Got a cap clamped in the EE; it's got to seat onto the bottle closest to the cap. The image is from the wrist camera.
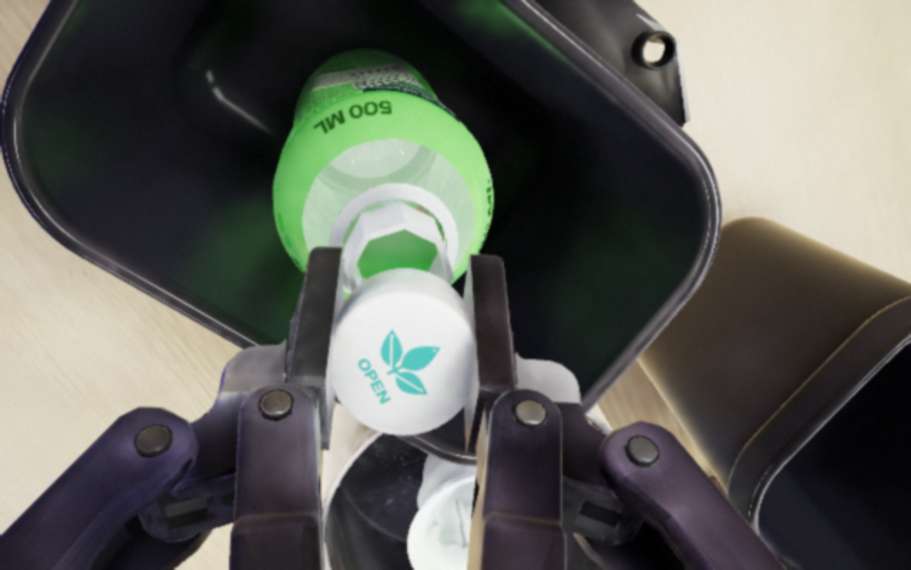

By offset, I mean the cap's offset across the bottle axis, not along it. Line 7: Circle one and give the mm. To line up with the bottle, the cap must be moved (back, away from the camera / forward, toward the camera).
Forward, toward the camera, 10.5 mm
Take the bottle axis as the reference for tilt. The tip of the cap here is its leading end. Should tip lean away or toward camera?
toward
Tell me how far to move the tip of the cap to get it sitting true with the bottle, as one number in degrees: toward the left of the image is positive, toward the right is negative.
2.9°
